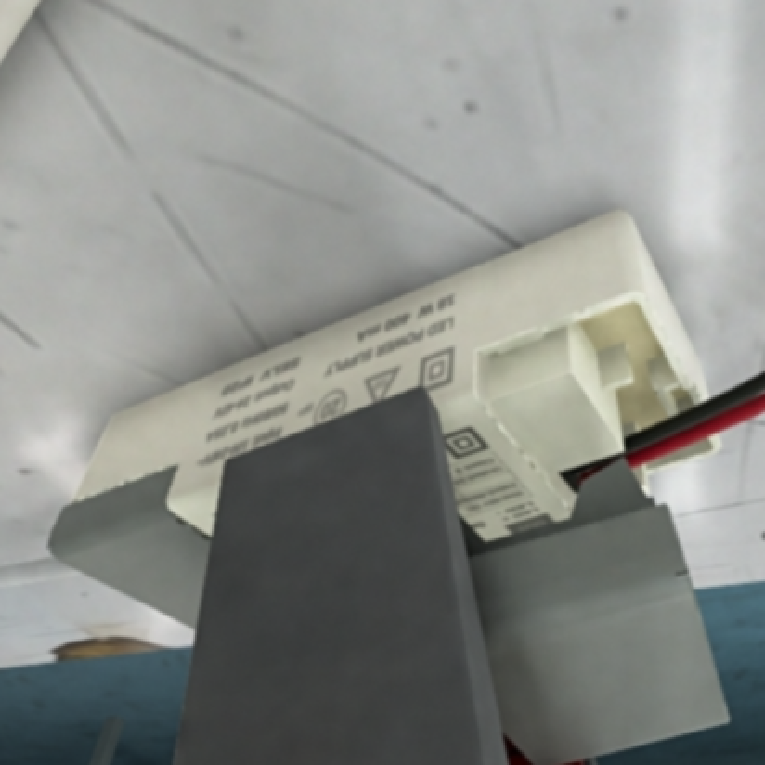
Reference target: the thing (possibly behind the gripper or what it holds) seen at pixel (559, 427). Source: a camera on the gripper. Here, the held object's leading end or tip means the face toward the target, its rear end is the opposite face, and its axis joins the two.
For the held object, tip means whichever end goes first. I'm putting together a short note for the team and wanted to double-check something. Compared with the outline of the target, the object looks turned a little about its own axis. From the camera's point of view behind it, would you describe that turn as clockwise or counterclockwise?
Clockwise

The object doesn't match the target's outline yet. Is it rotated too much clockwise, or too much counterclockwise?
It's rotated too much clockwise.

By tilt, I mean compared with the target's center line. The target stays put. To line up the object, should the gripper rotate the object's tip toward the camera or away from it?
Rotate the tip 2° toward the camera.

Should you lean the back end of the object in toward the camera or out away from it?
away

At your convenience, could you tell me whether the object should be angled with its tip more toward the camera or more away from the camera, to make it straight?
Toward

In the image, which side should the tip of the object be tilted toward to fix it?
Right

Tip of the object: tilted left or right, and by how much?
Left by 5°
